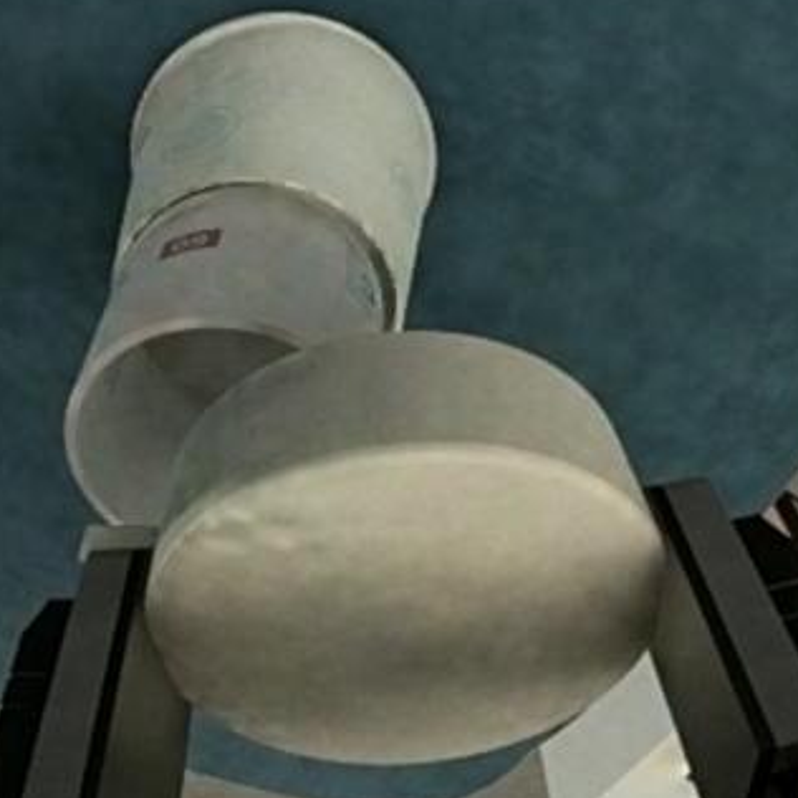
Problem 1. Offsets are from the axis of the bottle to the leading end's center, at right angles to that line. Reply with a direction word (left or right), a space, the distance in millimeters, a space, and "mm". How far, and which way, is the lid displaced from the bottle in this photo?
right 22.9 mm

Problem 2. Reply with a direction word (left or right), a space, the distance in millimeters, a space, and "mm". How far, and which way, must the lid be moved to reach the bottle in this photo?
left 22.9 mm

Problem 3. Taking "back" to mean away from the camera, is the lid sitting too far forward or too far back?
too far forward

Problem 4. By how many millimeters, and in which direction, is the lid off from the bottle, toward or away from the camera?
15.0 mm toward the camera

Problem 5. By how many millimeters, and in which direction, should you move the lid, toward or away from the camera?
15.0 mm away from the camera

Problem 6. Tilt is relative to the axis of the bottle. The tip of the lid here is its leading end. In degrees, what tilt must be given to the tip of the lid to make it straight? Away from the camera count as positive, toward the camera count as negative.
+4°

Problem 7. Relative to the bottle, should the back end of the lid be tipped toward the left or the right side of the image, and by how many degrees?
Toward the left side, 2 degrees

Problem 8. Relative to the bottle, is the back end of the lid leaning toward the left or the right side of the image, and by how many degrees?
Toward the right side, 2 degrees
